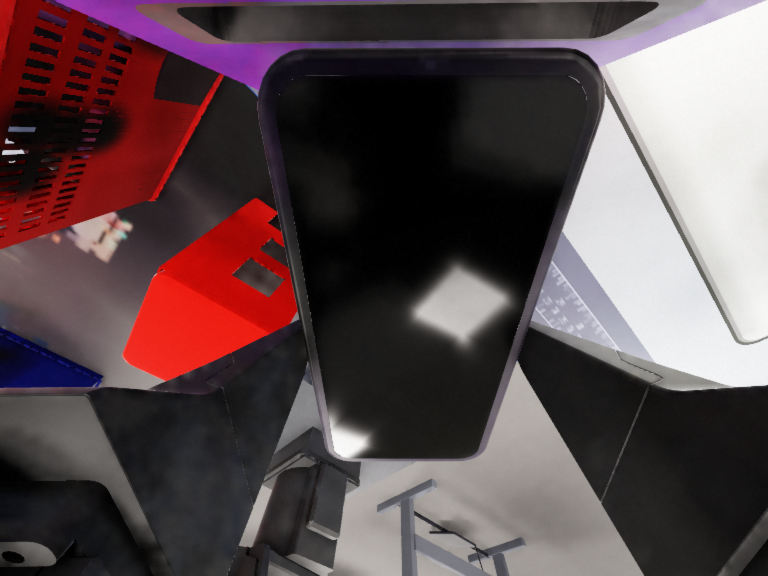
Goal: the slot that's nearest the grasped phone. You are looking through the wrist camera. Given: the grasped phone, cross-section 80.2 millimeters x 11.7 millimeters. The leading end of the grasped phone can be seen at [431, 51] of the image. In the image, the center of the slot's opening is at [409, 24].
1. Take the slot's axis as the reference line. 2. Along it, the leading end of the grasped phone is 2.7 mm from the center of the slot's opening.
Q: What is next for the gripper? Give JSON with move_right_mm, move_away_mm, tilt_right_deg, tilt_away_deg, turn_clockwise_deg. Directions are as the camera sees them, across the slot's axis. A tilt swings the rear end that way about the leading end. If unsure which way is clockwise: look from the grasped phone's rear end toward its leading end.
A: {"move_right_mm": -4.9, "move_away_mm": -6.1, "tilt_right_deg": 0, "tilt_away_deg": -4, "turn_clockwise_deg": -2}
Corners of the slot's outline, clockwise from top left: [166, 7], [670, 0], [600, 38], [222, 41]
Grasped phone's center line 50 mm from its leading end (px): [417, 257]
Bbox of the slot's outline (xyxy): [166, 0, 670, 41]
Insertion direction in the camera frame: [0.00, -0.89, -0.46]
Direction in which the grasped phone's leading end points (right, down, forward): [0.00, -0.86, -0.51]
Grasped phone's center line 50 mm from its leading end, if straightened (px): [418, 261]
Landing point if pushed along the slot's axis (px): [432, 35]
